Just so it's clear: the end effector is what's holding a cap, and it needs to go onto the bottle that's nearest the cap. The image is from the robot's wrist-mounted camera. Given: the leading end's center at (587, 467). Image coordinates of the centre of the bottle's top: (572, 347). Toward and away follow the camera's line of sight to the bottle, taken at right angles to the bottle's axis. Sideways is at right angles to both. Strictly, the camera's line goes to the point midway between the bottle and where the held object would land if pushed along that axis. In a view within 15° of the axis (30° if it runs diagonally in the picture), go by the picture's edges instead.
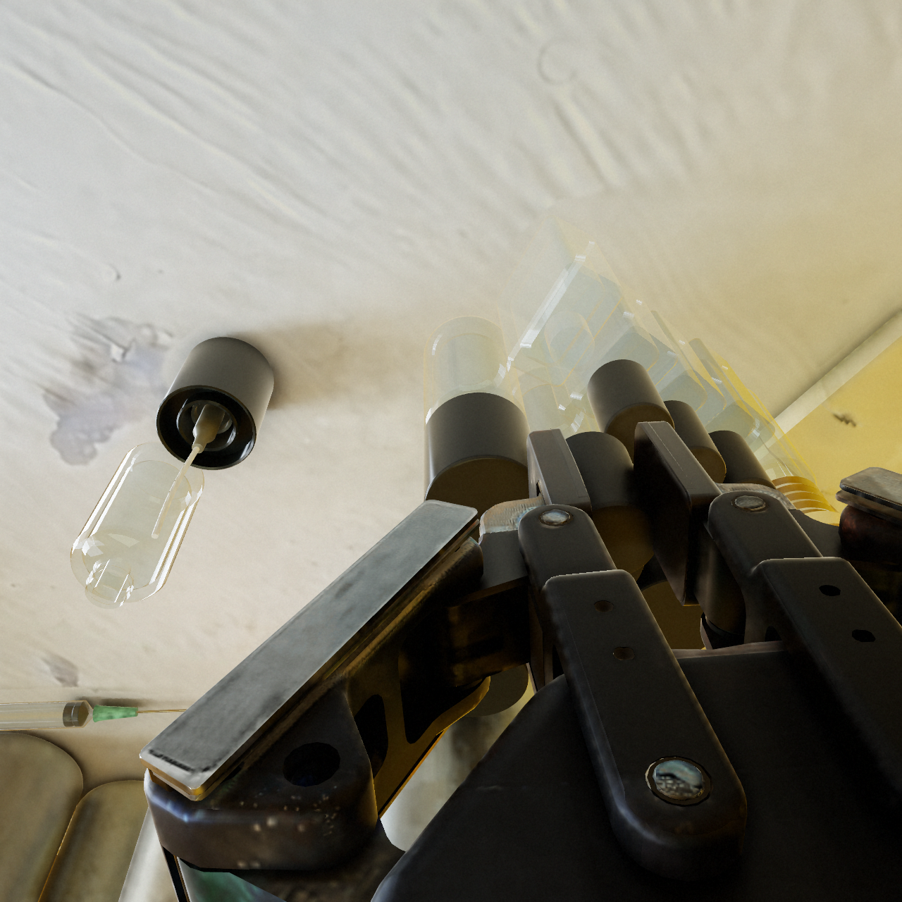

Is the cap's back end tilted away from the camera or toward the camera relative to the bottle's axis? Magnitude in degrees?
0°
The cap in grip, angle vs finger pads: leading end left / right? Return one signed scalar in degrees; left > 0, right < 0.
0
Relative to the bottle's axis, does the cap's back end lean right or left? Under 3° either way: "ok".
ok
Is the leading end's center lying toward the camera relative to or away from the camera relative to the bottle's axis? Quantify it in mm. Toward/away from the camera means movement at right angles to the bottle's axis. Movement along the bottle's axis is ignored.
away, 5 mm
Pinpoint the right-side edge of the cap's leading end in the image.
(628, 454)
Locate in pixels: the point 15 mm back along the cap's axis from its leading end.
(600, 506)
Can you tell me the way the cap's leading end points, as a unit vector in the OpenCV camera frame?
[-0.04, -0.54, 0.84]
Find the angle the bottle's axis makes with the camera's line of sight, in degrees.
27°
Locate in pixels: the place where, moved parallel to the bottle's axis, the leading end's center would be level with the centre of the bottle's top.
(557, 370)
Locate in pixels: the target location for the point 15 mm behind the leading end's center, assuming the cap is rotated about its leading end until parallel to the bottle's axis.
(600, 506)
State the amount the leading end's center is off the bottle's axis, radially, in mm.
8 mm
